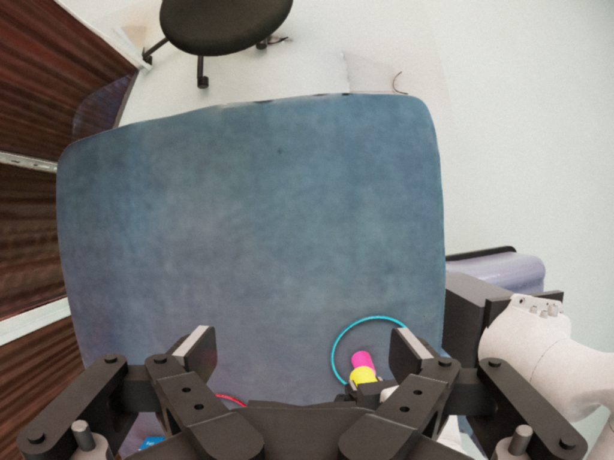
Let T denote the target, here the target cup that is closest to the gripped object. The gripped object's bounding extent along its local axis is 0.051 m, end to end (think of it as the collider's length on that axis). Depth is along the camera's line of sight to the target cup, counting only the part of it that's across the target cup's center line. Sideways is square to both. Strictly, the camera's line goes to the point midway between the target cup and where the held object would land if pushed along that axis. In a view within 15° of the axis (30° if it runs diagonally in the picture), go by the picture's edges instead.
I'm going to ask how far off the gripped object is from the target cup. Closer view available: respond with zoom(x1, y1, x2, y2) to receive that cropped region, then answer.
zoom(310, 320, 410, 420)
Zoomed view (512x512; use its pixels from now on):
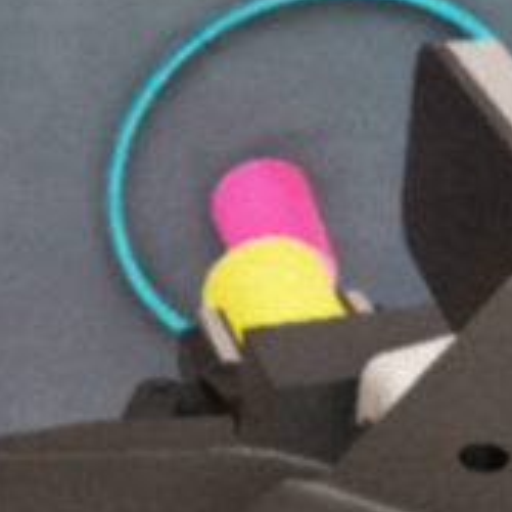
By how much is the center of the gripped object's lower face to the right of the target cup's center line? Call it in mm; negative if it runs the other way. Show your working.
Leading end at (264, 289), target cup at (292, 283)
Gap along the axis ≈ 2.6 mm
Pushed straight on, it lands at (263, 285)
Its miss has a component of 28.2 px to the left
Scale that way ≈ 3.37 px/mm
Offset = 28.2 / 3.37 = 8.4 mm
Final answer: -8.4
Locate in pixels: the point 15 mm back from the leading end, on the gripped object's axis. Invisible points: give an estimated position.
(276, 315)
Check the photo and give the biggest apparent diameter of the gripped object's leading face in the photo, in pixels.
126 px
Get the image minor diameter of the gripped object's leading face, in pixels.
99 px
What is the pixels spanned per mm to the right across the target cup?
3.4
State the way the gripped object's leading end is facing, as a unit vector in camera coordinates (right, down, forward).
[-0.07, -0.06, 1.00]
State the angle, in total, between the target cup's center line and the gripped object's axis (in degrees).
3°
